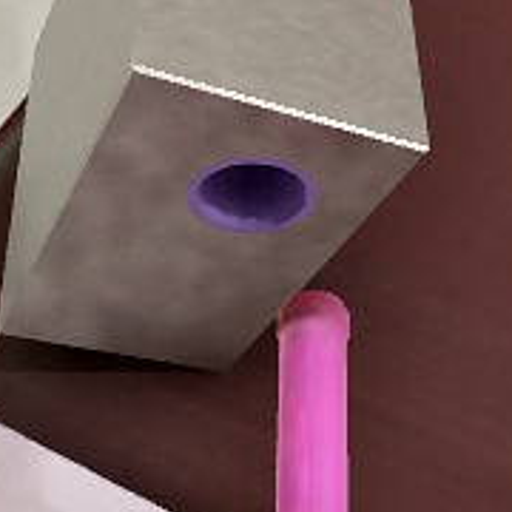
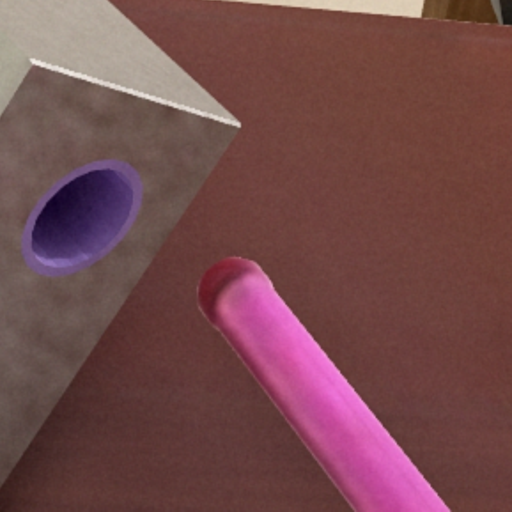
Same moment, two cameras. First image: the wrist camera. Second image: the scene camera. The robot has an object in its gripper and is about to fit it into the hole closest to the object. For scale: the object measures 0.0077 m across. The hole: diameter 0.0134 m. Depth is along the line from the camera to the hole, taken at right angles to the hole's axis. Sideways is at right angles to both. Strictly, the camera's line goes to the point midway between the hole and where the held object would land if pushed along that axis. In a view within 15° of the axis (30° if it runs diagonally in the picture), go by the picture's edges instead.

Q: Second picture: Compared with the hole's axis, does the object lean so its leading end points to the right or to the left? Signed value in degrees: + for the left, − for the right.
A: -5
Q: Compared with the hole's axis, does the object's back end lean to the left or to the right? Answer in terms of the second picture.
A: left
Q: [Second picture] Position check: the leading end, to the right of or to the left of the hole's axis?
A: right
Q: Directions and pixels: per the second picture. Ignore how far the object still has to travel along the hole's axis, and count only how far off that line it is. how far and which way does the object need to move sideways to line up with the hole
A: 6.6 mm left
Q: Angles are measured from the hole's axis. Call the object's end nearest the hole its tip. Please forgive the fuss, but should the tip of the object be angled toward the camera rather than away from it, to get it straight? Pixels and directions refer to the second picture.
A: No
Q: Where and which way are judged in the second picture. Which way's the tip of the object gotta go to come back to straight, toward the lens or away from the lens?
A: Away
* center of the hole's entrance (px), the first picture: [251, 197]
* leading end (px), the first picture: [313, 302]
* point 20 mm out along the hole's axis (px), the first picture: [254, 344]
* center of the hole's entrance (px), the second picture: [83, 218]
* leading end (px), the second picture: [221, 277]
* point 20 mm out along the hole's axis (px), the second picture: [186, 332]
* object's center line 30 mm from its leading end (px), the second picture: [387, 492]
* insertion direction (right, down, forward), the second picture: [-0.53, -0.54, 0.65]
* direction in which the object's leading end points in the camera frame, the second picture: [-0.47, -0.62, 0.63]
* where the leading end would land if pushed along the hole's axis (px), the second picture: [135, 189]
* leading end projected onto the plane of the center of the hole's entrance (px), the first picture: [307, 183]
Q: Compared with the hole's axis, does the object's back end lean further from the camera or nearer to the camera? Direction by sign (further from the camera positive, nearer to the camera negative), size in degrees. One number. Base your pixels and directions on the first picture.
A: 5
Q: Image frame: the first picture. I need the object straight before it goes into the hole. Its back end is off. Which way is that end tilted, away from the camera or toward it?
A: Away from the camera.
